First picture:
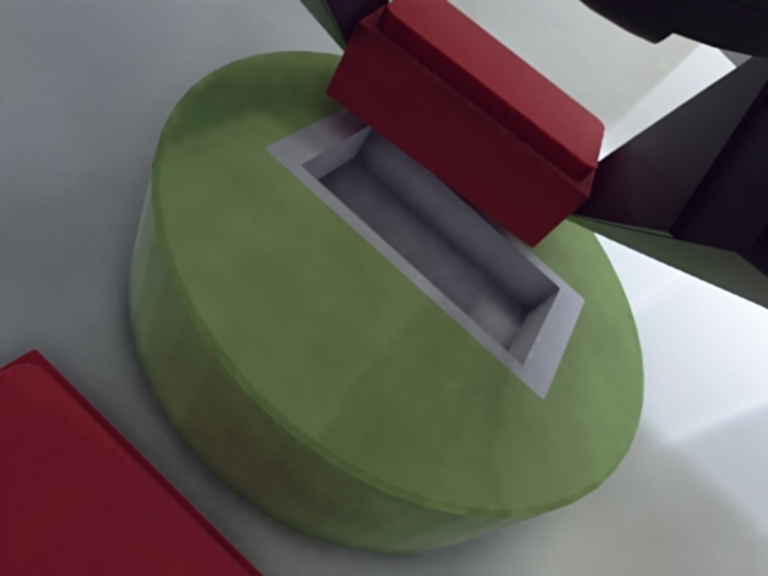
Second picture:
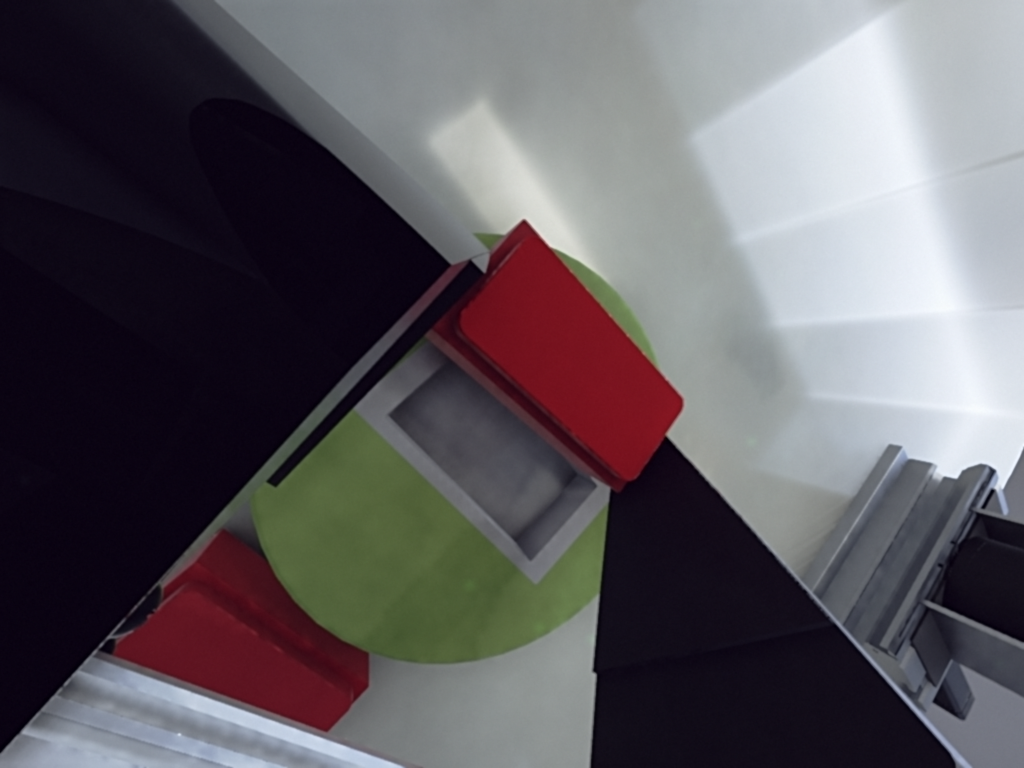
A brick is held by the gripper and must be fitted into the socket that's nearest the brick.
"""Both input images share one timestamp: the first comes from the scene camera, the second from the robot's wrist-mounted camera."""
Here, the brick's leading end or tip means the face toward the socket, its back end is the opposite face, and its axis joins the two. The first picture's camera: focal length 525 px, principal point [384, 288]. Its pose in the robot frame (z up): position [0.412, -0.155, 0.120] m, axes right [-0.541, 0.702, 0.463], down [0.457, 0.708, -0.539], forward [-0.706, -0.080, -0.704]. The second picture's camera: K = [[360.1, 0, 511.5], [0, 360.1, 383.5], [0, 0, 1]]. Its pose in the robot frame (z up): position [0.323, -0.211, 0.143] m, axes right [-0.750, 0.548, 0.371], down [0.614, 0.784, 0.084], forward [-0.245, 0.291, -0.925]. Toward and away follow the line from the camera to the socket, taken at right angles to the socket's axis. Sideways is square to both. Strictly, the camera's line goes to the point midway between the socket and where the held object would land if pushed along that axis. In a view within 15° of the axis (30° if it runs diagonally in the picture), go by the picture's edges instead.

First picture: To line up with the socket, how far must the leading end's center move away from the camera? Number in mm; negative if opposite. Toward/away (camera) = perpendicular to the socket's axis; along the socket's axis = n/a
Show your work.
The first picture: leading end at [449, 145], socket at [441, 232]
The second picture: leading end at [541, 365], socket at [504, 455]
Let g be the gap along the axis, d the offset away from the first picture's camera, and s the offset to the right in the first picture
s ≈ -12.1 mm
In the first picture it looks 18.4 mm out along the axis: 0.81 g + 0.59 d + 0.03 s = 18.4
In the second picture it looks -26.8 mm across the axis (down is positive): -1.0 d + 0.08 s = -26.8
Solving: g = 4.3 mm, d = 25.8 mm
So: -25.8

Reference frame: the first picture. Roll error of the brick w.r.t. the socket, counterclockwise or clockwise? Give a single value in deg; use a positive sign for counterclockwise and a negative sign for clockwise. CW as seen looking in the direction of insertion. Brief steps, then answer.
Across its leading end, its midline runs from [352, 71] to [543, 216]
Matched to the socket, that would run from [360, 67] to [539, 224]
So it's rolled about 8° counterclockwise
So: 8

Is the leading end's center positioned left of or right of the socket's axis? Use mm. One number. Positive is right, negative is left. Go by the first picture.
-12.1

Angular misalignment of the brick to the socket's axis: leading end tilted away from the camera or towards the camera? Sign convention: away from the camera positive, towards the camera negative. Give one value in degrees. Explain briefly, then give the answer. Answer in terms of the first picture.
Leading end at [449, 145]
20 mm back along its center line: [494, 84]
If it were straight, that would be at [495, 84]
The difference has a component of 0.5 px towards the camera
At about 1.66 px/mm, that's 0.5 / 1.66 = 0.3 mm
Its back end leans asin(0.3 / 20) = 1° that way, so its leading end points away from the camera
So: 1
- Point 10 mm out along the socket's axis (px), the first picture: [465, 204]
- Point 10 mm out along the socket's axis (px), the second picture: [517, 465]
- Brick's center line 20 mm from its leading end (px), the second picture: [578, 368]
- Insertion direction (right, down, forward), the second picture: [-0.37, -0.08, 0.92]
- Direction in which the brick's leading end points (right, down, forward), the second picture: [-0.36, -0.09, 0.93]
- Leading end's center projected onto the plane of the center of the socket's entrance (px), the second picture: [534, 364]
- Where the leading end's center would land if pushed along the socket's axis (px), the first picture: [440, 157]
